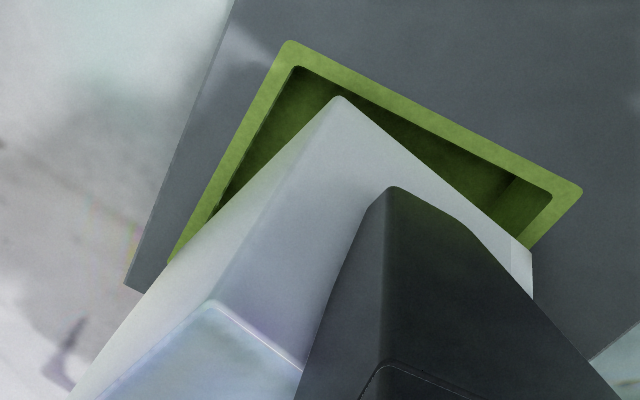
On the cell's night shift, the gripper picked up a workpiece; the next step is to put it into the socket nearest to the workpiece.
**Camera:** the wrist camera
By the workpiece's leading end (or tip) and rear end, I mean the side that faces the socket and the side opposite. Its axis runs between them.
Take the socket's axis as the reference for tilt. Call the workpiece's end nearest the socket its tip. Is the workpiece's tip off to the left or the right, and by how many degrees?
The right, 2°

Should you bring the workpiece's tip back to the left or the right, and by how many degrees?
The left, 2°

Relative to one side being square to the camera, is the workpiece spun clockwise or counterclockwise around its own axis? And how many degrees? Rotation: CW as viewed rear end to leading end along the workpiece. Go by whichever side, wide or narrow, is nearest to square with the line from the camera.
22° clockwise

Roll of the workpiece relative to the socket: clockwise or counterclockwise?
Clockwise

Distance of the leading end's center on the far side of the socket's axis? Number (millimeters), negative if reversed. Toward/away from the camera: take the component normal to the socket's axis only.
0.0

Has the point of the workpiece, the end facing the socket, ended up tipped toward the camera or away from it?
Away from it

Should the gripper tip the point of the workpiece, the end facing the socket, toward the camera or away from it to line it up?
Toward the camera

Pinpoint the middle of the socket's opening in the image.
x=347, y=232

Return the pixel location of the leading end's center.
x=341, y=253

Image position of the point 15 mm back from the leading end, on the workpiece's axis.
x=314, y=320

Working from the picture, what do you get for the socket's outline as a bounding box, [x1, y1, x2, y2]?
[185, 49, 555, 368]

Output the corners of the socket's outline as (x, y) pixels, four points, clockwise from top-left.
x=286, y=49, x=555, y=196, x=393, y=368, x=185, y=261

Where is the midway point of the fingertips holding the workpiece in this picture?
x=306, y=308

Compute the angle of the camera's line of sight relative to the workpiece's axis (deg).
36

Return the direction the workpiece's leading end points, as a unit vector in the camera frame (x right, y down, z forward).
[0.25, -0.49, 0.84]

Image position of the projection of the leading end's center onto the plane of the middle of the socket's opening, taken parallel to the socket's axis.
x=348, y=232
